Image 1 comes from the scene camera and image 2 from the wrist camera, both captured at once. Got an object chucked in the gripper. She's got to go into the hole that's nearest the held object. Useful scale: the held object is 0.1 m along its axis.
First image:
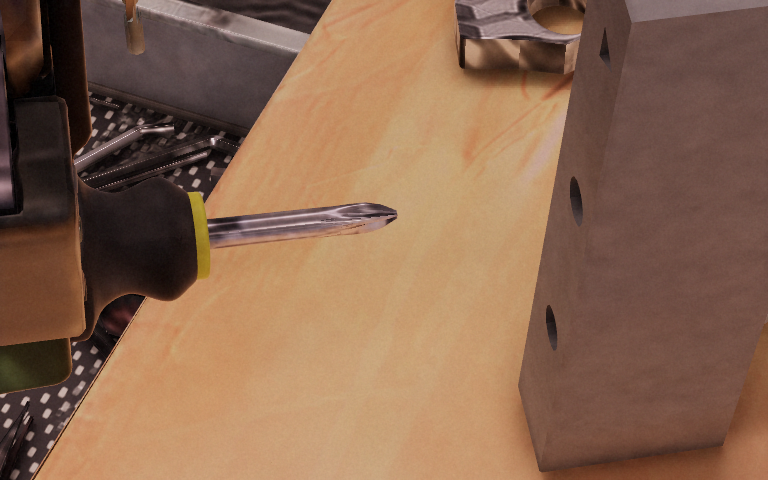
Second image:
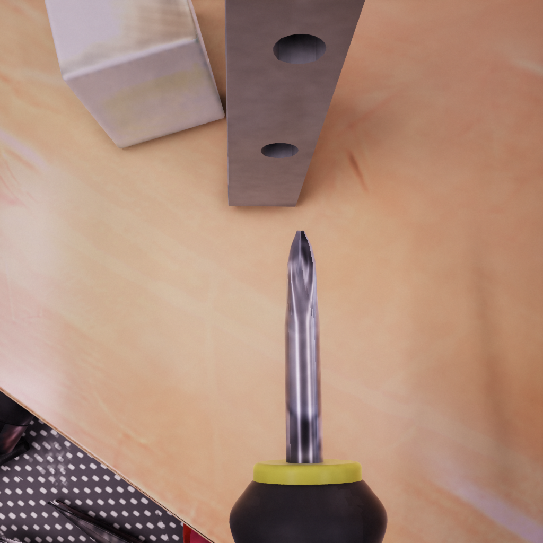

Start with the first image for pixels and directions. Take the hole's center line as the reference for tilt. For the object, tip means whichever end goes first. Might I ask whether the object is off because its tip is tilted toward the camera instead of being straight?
No
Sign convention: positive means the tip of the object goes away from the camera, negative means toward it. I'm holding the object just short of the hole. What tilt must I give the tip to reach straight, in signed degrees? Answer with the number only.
-1.6
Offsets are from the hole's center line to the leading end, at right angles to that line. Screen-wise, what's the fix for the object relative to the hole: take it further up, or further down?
Take it further down on the screen.
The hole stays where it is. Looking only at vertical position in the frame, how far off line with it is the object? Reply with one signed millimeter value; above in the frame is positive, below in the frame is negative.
+2.0 mm
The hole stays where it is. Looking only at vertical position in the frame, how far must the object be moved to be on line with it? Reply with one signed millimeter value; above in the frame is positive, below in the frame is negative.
-2.0 mm
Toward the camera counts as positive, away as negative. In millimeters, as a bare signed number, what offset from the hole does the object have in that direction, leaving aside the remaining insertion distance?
1.8
